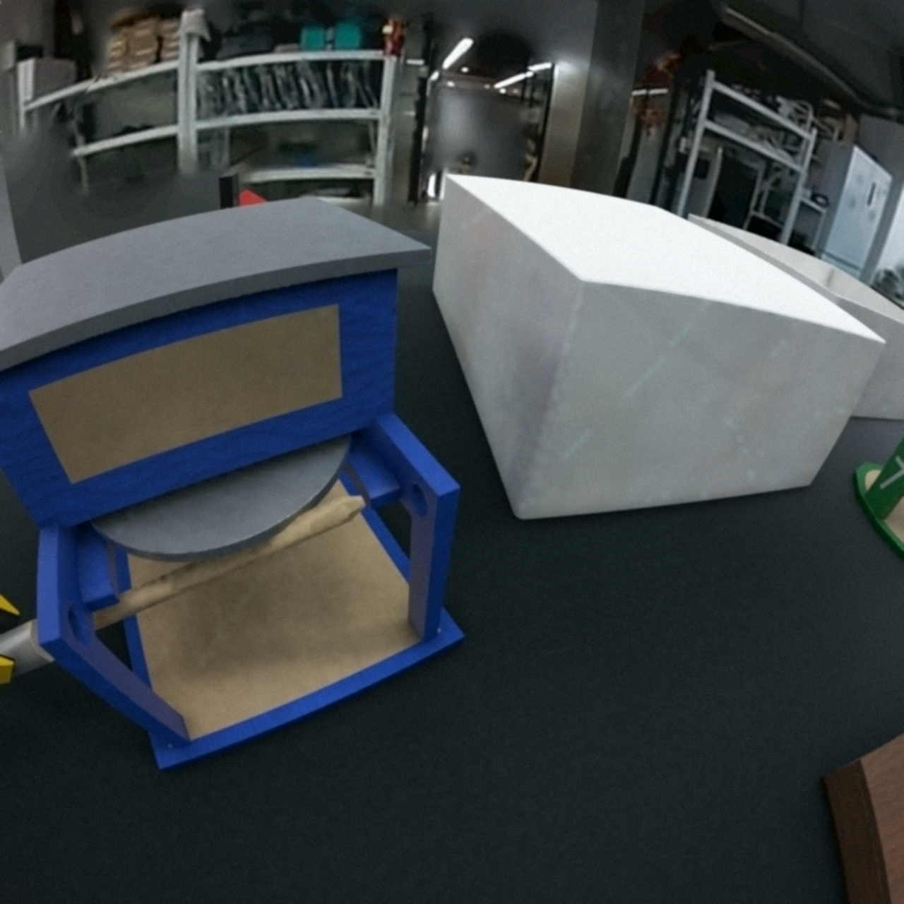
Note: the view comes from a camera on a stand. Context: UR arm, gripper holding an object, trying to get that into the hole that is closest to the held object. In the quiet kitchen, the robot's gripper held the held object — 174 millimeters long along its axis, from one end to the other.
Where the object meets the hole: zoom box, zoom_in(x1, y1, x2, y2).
zoom_in(280, 340, 490, 550)
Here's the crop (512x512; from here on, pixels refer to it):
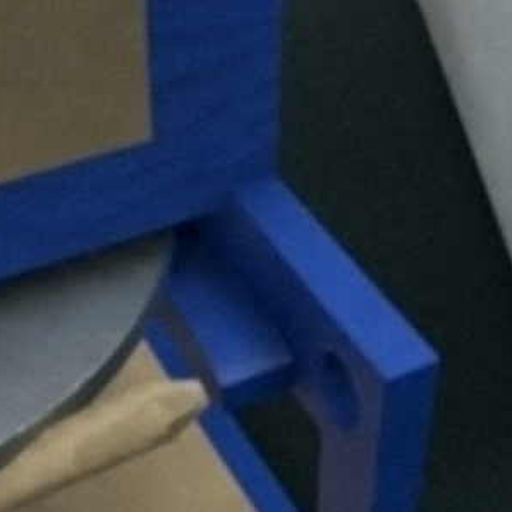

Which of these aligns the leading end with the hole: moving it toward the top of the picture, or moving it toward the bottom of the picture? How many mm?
down, 5.7 mm

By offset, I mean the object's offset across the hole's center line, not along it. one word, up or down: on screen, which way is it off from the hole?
up

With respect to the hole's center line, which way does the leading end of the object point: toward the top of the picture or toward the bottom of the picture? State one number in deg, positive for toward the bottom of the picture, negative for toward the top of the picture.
-2.6

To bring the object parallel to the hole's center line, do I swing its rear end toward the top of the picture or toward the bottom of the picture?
up

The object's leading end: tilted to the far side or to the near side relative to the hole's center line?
near side

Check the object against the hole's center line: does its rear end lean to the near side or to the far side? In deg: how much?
far side, 16.8 degrees

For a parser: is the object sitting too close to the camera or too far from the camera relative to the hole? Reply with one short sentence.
It is too far from the camera.

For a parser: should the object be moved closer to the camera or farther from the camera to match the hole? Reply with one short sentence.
It should be moved closer to the camera.

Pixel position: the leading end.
(204, 392)

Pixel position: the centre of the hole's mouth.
(336, 388)

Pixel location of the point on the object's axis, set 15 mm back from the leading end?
(98, 438)

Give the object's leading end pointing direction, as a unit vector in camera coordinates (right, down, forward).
[0.90, -0.40, 0.19]

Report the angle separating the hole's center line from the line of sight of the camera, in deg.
68.4 degrees

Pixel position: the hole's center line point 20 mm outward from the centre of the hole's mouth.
(197, 443)

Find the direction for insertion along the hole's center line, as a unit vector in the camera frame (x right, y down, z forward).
[0.83, -0.31, 0.46]

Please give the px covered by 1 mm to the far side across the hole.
2.8

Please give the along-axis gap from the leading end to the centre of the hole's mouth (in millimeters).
15.9 mm

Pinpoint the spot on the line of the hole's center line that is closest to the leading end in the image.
(227, 431)

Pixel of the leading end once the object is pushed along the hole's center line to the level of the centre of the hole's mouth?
(312, 351)

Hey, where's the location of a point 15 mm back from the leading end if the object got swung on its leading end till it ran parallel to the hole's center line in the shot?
(96, 432)
